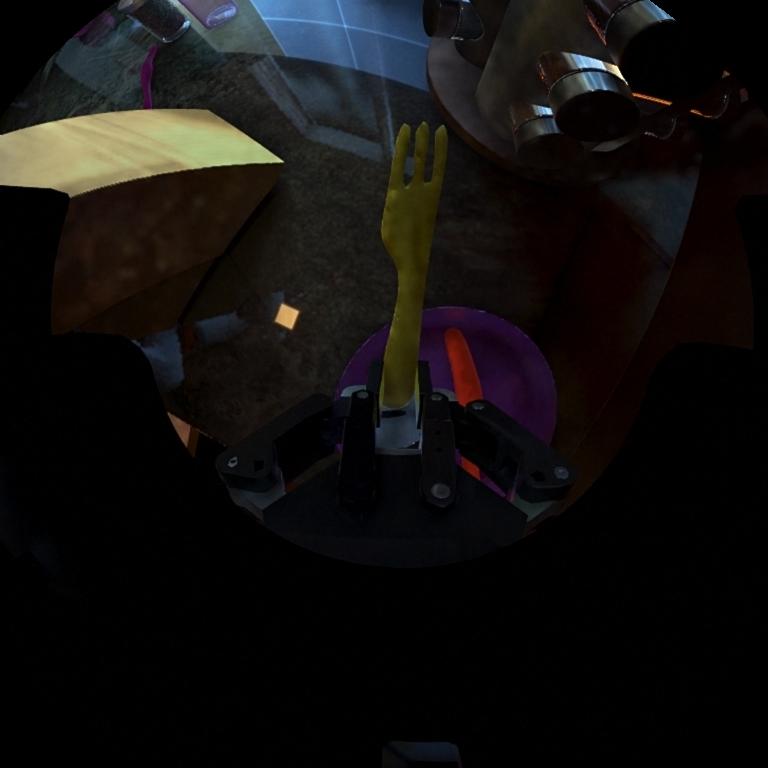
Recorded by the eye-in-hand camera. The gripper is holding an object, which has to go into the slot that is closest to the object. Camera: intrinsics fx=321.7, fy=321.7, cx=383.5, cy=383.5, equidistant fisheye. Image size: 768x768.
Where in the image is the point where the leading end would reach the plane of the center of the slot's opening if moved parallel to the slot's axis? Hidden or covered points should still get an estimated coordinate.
(394, 414)

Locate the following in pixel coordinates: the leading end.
(393, 408)

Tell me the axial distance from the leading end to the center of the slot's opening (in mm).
5.9 mm

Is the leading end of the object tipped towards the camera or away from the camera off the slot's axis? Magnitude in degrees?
away, 1 degree

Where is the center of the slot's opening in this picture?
(388, 414)

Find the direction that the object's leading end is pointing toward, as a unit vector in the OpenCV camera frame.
[-0.05, 0.71, 0.71]
